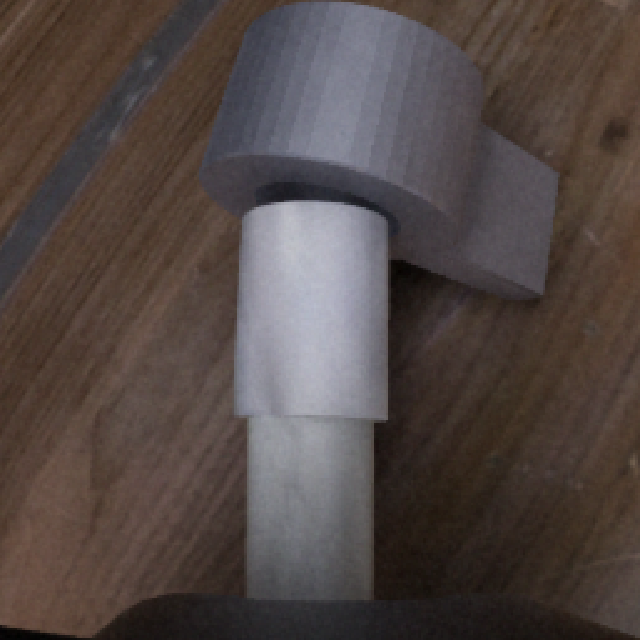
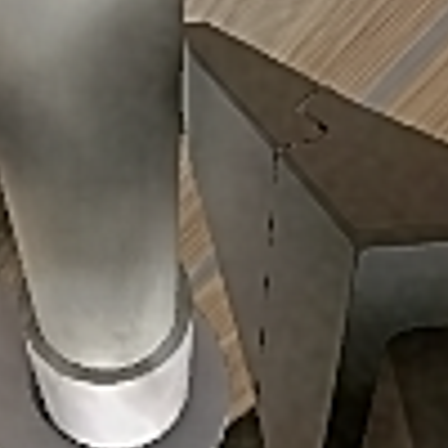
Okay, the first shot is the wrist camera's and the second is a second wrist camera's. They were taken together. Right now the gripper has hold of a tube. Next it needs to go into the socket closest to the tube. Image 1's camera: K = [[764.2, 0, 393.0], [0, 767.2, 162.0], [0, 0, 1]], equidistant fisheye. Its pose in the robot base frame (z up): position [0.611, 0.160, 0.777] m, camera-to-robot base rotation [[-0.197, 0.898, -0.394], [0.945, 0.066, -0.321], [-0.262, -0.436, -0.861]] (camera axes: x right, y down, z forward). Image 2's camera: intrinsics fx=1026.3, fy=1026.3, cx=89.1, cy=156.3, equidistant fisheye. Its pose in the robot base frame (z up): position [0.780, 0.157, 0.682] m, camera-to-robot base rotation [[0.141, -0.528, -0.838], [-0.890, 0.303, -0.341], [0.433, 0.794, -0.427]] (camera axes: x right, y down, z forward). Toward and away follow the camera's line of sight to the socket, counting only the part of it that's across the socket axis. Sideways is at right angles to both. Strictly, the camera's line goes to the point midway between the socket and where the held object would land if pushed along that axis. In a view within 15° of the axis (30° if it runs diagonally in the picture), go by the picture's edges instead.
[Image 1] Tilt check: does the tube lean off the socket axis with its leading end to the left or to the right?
Left
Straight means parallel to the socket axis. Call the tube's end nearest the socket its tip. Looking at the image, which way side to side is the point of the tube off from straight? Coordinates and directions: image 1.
Left
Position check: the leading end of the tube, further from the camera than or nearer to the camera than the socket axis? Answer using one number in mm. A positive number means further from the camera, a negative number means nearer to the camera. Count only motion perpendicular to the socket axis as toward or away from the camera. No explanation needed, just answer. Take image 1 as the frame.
-1.7
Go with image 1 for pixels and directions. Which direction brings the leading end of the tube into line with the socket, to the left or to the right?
Right
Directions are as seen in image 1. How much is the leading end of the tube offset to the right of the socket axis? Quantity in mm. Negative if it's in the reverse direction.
-2.1
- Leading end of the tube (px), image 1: (315, 223)
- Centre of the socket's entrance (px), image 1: (327, 214)
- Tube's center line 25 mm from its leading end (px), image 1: (312, 332)
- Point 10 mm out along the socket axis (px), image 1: (317, 254)
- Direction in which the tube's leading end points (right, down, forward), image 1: [0.00, -0.93, 0.37]
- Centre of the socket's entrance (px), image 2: (103, 378)
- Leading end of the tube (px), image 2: (114, 380)
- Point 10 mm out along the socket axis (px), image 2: (110, 363)
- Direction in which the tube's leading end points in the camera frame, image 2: [0.06, 0.54, 0.84]
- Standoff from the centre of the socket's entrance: 3.5 mm
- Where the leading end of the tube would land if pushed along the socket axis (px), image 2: (112, 385)
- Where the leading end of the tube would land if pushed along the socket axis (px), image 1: (318, 209)
